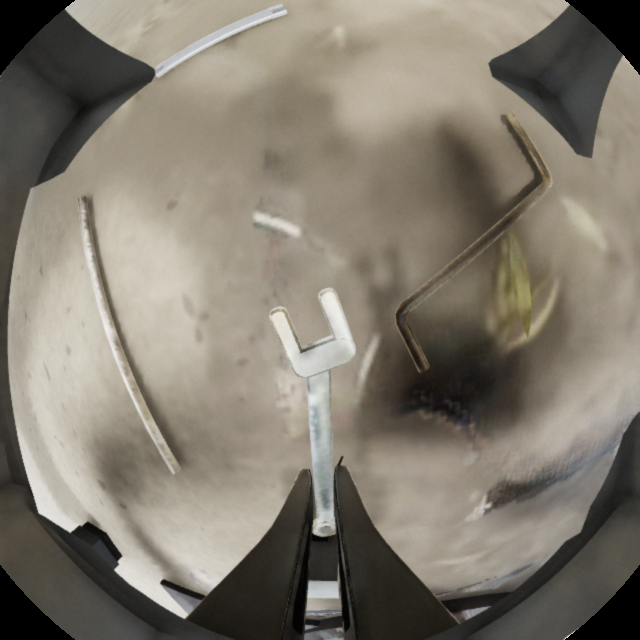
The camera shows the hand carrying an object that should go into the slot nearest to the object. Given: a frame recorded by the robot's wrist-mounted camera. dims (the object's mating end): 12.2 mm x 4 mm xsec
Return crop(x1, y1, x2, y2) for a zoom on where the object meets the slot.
crop(250, 460, 360, 570)
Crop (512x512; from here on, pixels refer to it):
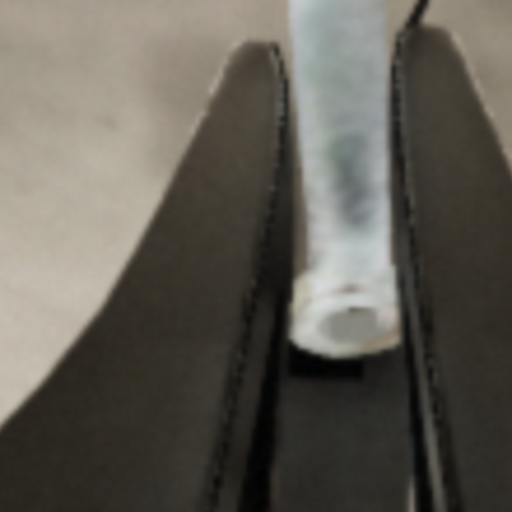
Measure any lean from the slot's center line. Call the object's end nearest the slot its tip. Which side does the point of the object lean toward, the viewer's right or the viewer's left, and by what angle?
The viewer's left, 2°
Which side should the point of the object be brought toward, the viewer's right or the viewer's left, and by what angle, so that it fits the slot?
The viewer's right, 2°
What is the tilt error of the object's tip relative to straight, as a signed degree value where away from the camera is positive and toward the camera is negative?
-3°
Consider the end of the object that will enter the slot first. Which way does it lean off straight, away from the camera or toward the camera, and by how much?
Toward the camera, 3°
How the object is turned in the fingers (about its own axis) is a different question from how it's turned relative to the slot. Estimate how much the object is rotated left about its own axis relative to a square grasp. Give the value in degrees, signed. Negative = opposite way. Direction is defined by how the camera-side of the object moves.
-8
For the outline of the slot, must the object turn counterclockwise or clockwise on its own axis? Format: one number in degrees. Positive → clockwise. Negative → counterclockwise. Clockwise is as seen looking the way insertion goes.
9
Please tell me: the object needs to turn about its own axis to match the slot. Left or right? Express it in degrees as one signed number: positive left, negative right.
9
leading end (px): [353, 340]
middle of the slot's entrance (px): [297, 357]
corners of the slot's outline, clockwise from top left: [234, 334], [365, 338], [363, 379], [228, 375]
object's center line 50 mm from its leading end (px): [336, 7]
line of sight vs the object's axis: 31°
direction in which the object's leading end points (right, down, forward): [0.04, 0.96, 0.26]
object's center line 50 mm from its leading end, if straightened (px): [315, 34]
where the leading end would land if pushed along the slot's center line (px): [355, 355]
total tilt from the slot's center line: 4°
